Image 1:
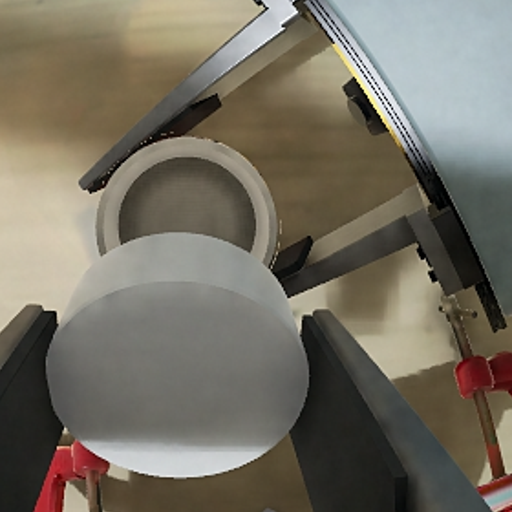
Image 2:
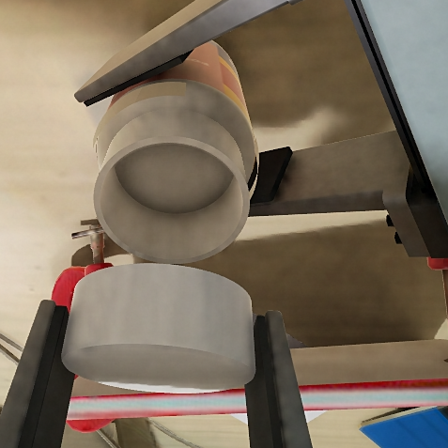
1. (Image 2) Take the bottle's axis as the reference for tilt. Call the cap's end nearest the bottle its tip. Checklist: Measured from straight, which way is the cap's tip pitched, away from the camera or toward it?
The tip is pitched 20° toward the camera.

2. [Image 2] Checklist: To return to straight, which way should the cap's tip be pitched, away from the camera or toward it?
The tip should be pitched 20° away from the camera.

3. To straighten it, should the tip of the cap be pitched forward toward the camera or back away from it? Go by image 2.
The tip should be pitched back away from the camera.

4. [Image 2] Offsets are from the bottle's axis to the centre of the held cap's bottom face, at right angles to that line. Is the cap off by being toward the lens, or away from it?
Away from the lens, 24.6 mm.

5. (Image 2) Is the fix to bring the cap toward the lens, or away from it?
Toward the lens, 24.6 mm.
